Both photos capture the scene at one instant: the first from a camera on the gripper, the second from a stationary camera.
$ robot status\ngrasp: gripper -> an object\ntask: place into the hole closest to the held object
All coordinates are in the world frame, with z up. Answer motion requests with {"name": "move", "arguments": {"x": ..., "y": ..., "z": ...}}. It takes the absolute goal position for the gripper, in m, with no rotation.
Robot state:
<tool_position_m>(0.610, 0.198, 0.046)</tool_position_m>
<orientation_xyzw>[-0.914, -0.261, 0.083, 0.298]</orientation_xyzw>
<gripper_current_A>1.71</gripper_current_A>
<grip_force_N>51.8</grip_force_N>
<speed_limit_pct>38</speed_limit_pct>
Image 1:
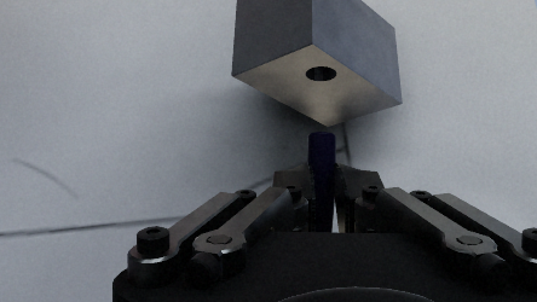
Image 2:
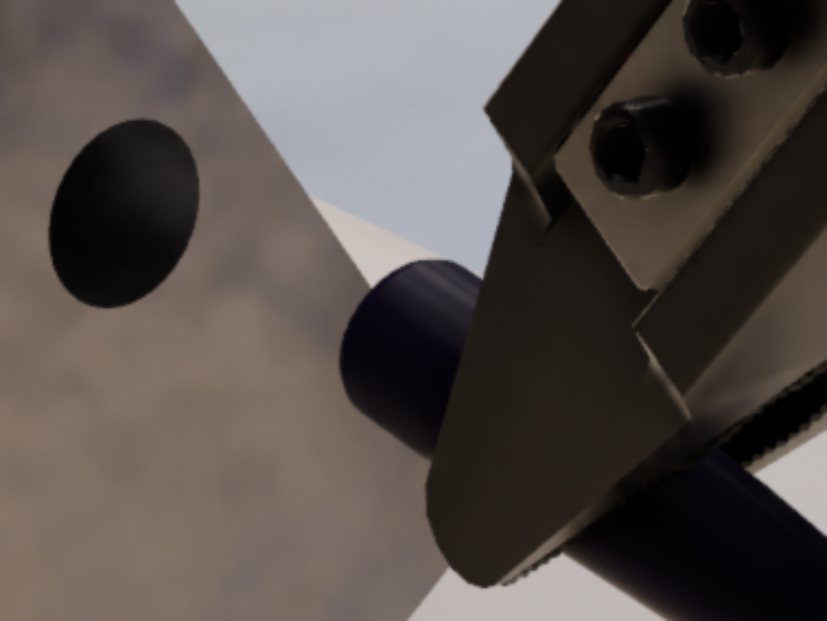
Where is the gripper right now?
(0.610, 0.198, 0.046)

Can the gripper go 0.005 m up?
{"name": "move", "arguments": {"x": 0.610, "y": 0.198, "z": 0.051}}
